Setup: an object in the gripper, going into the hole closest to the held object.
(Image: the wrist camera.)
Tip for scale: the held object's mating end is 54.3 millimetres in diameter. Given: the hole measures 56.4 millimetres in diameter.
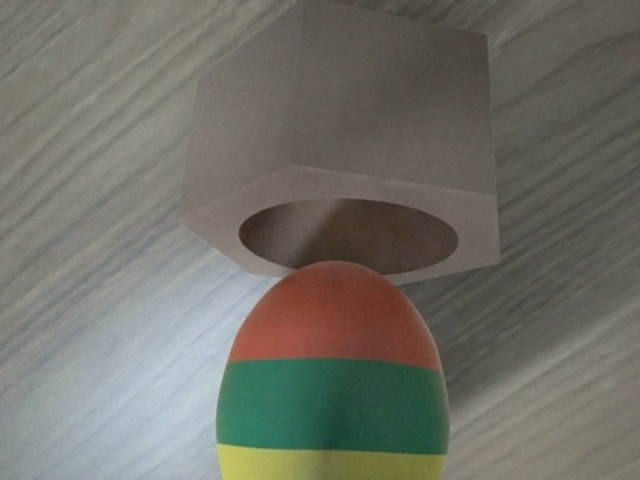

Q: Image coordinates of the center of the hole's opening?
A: (347, 244)
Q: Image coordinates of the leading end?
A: (337, 264)
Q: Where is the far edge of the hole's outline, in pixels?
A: (345, 276)
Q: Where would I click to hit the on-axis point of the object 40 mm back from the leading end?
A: (332, 418)
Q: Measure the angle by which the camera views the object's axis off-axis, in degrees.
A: 72.4°
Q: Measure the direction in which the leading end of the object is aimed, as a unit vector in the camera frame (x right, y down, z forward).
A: [0.04, -0.94, 0.34]
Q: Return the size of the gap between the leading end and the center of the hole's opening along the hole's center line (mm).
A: 3.0 mm
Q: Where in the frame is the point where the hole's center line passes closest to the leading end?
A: (346, 254)
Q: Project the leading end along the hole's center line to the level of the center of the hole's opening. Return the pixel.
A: (337, 254)
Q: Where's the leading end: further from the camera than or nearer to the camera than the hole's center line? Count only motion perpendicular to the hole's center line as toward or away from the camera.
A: further
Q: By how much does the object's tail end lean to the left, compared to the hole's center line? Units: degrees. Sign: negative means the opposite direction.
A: -0.9
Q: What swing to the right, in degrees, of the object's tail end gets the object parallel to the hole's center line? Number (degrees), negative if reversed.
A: -0.9
